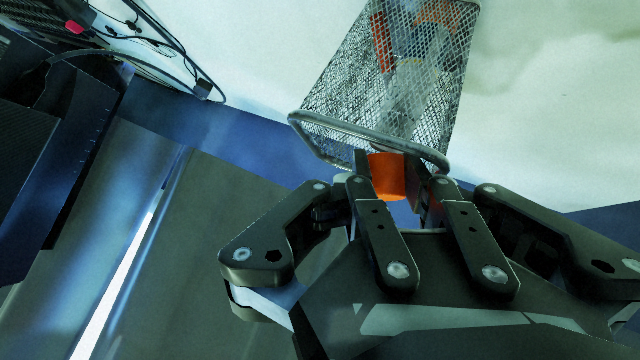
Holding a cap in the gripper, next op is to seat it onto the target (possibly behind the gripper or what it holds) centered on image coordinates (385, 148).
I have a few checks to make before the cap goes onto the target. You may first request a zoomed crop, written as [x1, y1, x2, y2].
[310, 130, 410, 230]
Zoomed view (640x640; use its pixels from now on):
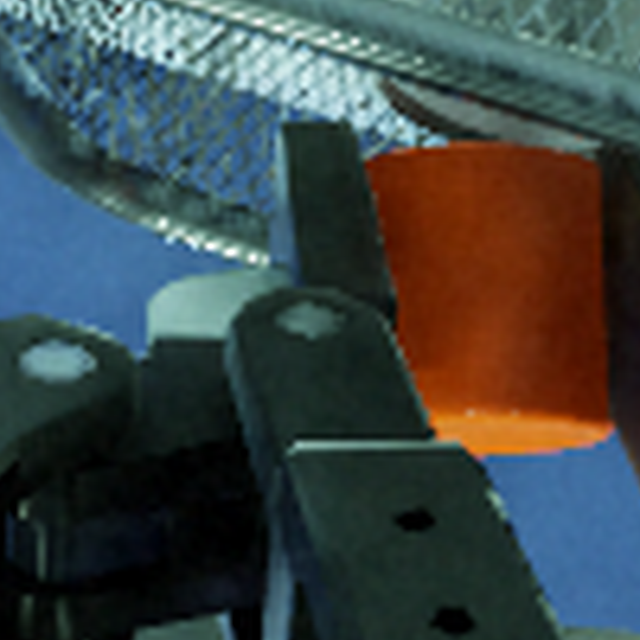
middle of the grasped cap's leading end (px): (461, 184)
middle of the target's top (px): (484, 120)
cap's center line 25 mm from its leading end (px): (468, 436)
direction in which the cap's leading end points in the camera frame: [0.02, -0.98, 0.21]
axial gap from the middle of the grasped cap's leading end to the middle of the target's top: 6.2 mm
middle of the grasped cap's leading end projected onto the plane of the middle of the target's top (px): (483, 127)
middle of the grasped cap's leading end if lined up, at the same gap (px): (461, 178)
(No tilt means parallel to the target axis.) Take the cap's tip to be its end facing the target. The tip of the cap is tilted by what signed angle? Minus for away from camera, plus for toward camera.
-2°
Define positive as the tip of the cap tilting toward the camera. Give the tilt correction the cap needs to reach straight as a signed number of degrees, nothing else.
2
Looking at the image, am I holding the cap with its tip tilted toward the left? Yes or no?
Yes
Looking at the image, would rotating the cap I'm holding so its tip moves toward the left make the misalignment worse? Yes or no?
Yes
